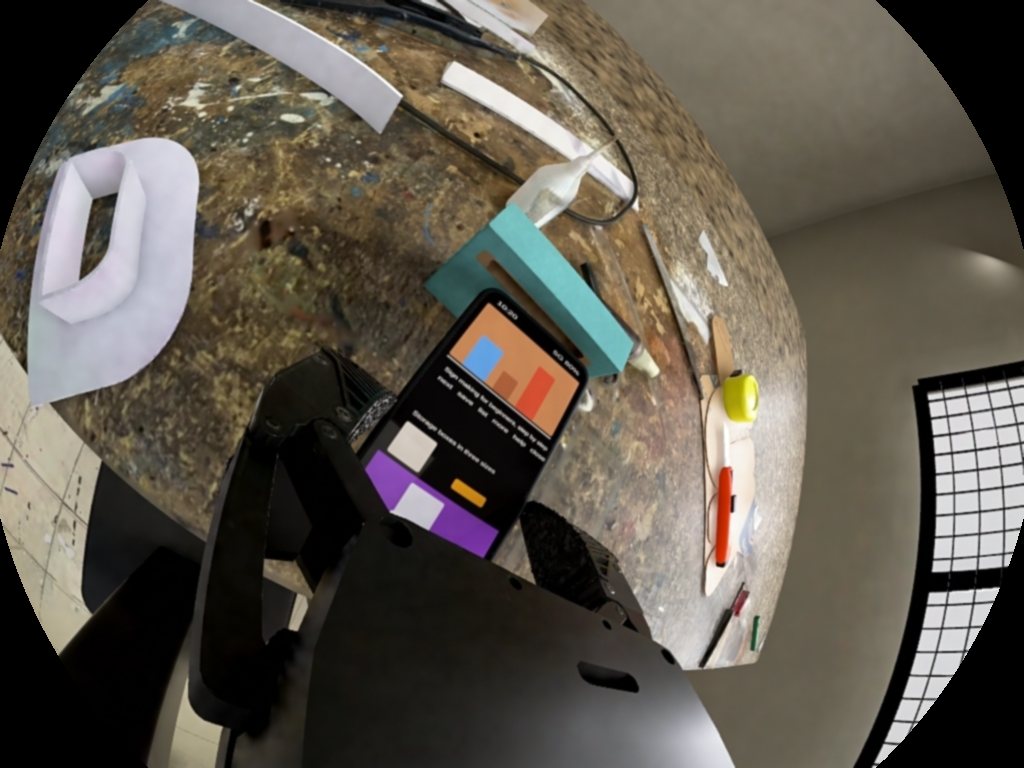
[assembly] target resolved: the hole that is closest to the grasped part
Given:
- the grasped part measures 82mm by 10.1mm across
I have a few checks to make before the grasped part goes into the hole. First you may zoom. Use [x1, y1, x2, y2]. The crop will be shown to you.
[310, 200, 710, 600]
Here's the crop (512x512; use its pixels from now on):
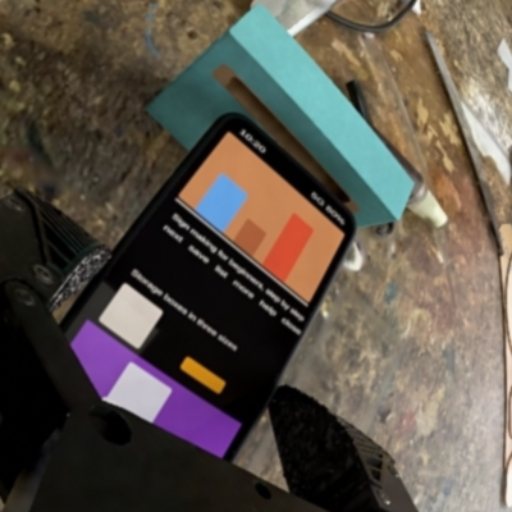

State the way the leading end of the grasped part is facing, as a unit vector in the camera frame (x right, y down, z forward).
[0.48, -0.76, 0.44]

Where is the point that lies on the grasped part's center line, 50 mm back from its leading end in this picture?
(241, 253)

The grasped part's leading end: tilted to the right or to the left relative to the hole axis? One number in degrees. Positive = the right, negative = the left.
+0.4

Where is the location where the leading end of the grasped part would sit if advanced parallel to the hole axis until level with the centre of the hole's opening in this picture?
(306, 151)

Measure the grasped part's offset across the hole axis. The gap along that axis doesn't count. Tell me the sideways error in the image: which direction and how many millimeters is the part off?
Right, 8.0 mm

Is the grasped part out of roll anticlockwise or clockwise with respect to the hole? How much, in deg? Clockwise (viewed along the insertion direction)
anticlockwise, 7.8 deg

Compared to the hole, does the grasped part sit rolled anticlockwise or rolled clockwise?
anticlockwise

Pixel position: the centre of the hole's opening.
(290, 144)

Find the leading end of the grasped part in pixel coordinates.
(296, 166)
